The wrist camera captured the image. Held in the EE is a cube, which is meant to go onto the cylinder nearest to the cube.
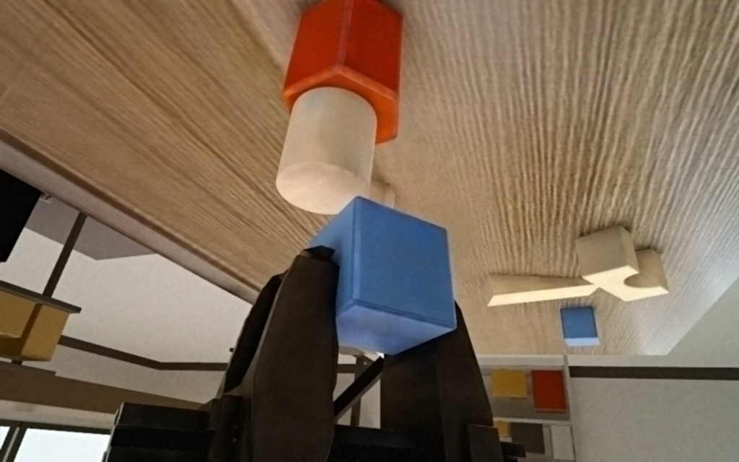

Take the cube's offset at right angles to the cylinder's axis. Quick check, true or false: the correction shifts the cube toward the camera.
False
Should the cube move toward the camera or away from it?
away
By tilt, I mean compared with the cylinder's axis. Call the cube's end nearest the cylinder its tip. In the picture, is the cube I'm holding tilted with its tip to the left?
Yes
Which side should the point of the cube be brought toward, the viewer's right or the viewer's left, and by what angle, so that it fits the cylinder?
The viewer's right, 3.5°
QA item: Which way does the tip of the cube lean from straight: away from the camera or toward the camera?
The tip leans 4.9° away from the camera.
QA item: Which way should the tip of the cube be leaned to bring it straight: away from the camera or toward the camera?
The tip should be leaned 4.9° toward the camera.
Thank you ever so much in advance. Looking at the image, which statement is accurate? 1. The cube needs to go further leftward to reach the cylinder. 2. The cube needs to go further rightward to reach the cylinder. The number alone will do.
1
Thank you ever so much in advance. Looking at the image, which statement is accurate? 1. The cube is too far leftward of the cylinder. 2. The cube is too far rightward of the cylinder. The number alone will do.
2
